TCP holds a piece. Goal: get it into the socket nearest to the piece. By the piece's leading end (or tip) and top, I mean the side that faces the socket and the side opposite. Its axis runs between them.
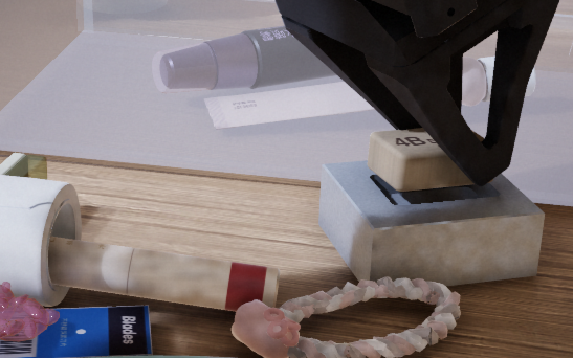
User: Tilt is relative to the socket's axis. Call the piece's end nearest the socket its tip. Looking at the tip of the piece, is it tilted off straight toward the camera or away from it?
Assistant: Toward
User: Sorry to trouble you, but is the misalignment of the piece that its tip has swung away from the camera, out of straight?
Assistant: No
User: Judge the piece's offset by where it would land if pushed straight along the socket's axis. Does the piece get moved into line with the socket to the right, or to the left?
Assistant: right
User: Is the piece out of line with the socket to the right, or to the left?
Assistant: left
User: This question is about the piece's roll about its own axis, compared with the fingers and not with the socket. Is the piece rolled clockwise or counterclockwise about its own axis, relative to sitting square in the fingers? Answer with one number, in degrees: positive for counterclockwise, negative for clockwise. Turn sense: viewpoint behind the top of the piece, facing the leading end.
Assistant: -10
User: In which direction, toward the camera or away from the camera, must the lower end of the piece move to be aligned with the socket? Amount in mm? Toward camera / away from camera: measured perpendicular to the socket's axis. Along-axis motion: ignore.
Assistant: Toward, 2.1 mm
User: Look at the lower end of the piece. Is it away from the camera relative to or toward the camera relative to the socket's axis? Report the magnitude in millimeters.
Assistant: Away, 2.1 mm
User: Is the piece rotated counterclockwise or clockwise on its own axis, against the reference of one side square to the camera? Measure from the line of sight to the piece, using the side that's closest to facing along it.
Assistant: Counterclockwise
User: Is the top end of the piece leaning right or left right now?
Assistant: Right
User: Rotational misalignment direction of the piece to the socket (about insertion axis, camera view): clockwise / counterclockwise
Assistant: counterclockwise
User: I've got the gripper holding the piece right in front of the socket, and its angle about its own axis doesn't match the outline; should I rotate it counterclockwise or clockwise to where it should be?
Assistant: Rotate it 6° clockwise.
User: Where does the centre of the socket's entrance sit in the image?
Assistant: (434, 185)
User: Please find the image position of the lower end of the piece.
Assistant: (429, 175)
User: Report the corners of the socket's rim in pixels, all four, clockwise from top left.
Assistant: (367, 175), (471, 165), (502, 195), (394, 206)
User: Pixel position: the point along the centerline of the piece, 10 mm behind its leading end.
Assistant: (432, 148)
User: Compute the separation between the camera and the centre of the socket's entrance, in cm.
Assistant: 44.0 cm
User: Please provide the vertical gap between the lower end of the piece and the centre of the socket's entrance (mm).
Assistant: 2.7 mm
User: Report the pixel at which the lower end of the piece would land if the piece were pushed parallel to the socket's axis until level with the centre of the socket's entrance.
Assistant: (428, 182)
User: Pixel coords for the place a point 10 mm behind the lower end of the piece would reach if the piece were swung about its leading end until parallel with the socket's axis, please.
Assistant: (432, 149)
